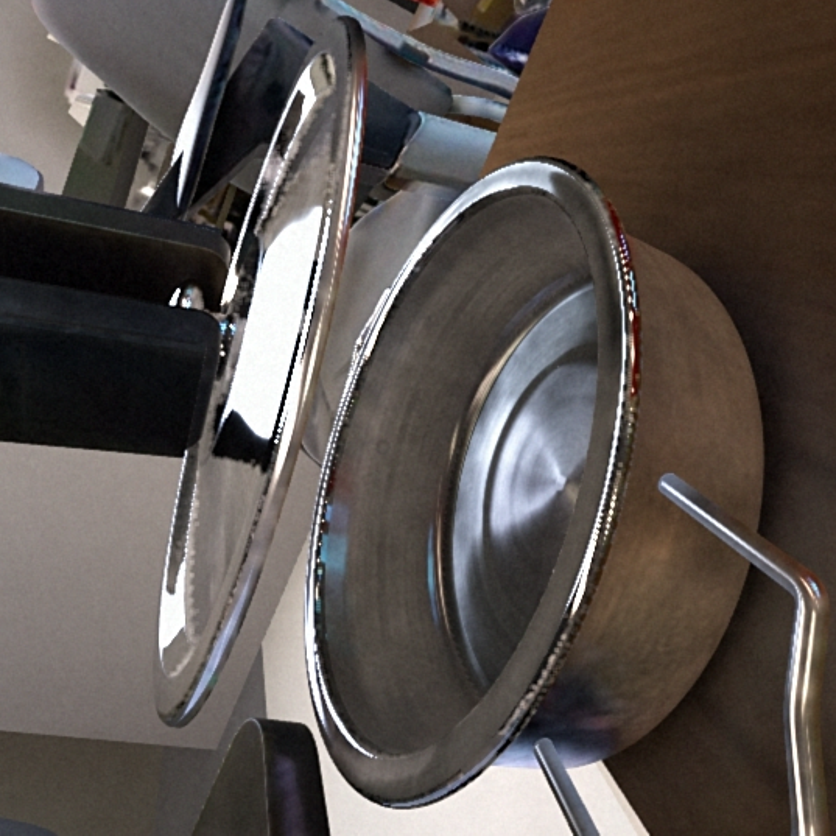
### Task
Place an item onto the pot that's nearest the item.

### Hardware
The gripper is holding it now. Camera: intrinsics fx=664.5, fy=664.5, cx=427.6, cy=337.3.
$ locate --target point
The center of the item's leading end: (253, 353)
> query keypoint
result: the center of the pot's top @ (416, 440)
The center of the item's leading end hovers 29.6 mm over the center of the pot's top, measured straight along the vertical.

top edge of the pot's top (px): (499, 162)
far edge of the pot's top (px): (337, 411)
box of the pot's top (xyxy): [302, 153, 630, 807]
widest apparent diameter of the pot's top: 676 px
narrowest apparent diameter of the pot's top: 286 px
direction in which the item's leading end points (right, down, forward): [0.90, 0.24, 0.37]
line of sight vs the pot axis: 66.8 degrees
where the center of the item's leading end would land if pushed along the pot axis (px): (426, 407)
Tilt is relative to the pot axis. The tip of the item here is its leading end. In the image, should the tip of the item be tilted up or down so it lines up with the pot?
down
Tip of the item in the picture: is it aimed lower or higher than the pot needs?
higher
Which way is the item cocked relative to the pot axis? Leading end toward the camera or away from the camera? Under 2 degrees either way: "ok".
ok
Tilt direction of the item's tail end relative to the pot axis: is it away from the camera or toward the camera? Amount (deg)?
away, 0.2 degrees
